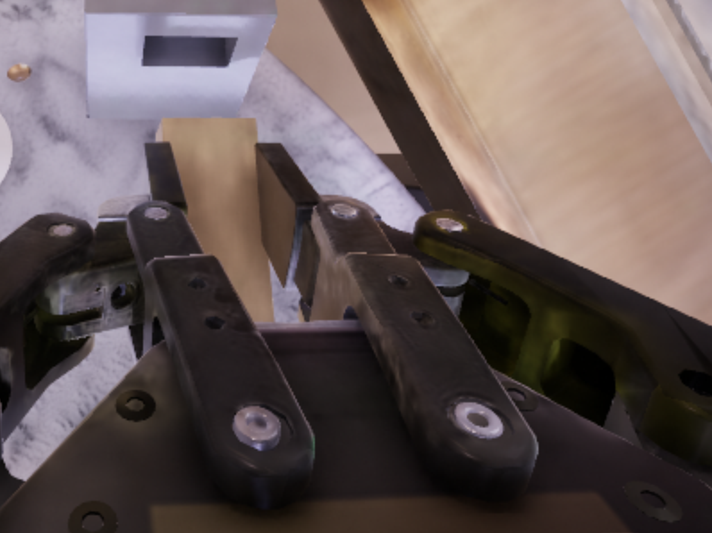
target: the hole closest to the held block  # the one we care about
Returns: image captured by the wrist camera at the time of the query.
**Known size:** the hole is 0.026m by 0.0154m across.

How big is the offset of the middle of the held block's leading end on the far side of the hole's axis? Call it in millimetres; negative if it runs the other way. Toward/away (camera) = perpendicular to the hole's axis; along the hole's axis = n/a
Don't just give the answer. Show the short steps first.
Leading end at (204, 126), hole at (188, 52)
Gap along the axis ≈ 23.4 mm
Pushed straight in, it lands at (198, 54)
Its miss has a component of 3.1 px farther from the camera
Scale that way ≈ 1.94 px/mm
Offset = 3.1 / 1.94 = 1.6 mm
Answer: 1.6
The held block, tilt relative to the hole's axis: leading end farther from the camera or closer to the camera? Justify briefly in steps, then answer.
If it were straight, the held block would be seen about 63° from end-on
It's seen about 72° from end-on
Its back end leans 72 - 63 = 9° farther from the camera, so its leading end points closer to the camera
Answer: closer
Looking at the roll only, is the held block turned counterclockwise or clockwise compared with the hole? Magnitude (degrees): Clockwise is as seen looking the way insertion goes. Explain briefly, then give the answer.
Across its leading end, its midline runs from (158, 126) to (249, 126)
Matched to the hole, that would run from (158, 126) to (249, 125)
So it's rolled about 2° clockwise
Answer: clockwise, 2°
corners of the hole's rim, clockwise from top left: (144, 35), (238, 37), (228, 67), (141, 66)
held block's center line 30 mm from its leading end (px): (211, 235)
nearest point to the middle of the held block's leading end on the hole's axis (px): (192, 124)
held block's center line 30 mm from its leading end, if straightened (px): (212, 231)
